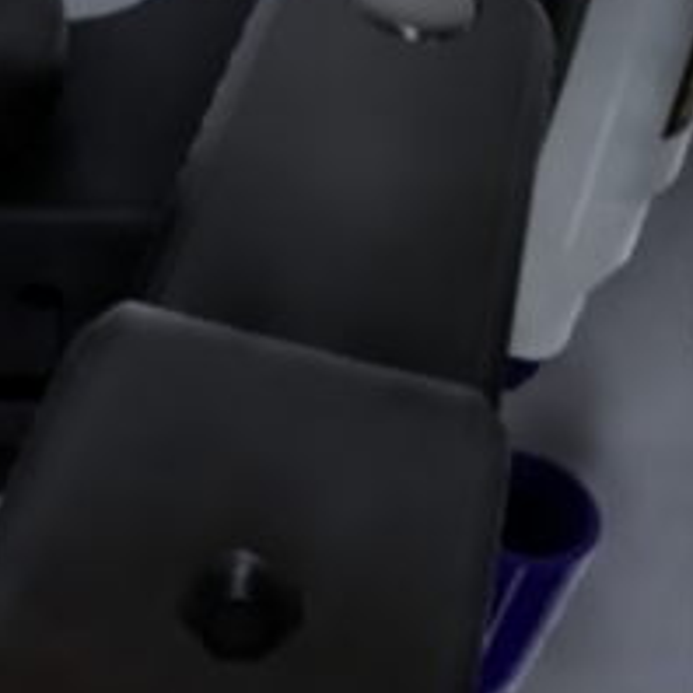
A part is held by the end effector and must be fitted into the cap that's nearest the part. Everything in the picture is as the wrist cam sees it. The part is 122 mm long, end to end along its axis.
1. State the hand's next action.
Tilt the part's rear end 3° right and 5° away from the camera, pivoting on its leading end. Shift the part 6 mm right and 4 mm away from the camera. Then guide it straight in.

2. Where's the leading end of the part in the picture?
[507, 386]

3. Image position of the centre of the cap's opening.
[525, 505]

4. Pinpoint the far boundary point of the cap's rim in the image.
[542, 463]

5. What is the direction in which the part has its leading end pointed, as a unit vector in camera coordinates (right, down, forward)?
[-0.20, 0.82, 0.54]

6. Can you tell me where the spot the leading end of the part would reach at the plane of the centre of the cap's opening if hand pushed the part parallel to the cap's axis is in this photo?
[457, 508]

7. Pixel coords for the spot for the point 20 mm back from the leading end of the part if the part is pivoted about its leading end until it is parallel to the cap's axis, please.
[576, 211]

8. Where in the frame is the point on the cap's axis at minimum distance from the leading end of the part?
[578, 385]
